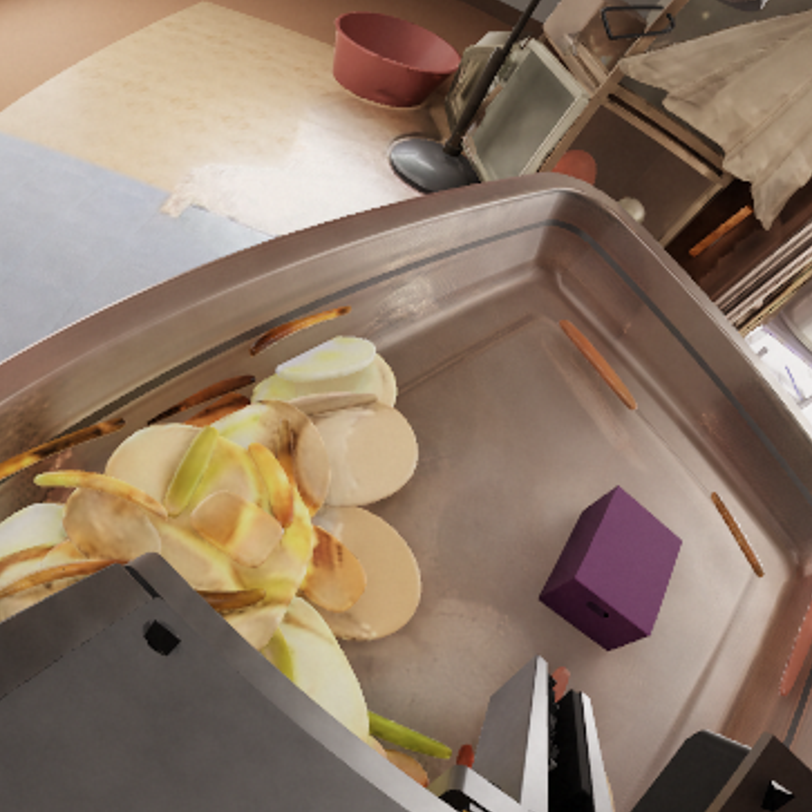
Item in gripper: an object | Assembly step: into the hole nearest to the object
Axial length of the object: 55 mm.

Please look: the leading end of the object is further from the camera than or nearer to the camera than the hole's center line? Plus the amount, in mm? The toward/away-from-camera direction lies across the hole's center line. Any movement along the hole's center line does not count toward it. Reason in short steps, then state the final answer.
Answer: Leading end at (565, 668), hole at (597, 609)
Gap along the axis ≈ 21.8 mm
Pushed straight in, it lands at (589, 614)
Its miss has a component of 7.9 px further from the camera
Scale that way ≈ 1.62 px/mm
Offset = 7.9 / 1.62 = 4.9 mm
So: 4.9 mm further

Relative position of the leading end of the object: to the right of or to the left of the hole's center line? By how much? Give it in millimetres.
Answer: 1.8 mm left

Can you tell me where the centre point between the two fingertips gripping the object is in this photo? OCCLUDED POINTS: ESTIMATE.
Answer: (539, 700)

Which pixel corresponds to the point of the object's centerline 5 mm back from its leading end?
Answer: (558, 681)

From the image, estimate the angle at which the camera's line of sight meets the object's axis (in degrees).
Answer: 64

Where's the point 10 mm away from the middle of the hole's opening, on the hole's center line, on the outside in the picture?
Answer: (586, 634)

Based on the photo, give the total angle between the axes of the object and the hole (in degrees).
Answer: 3
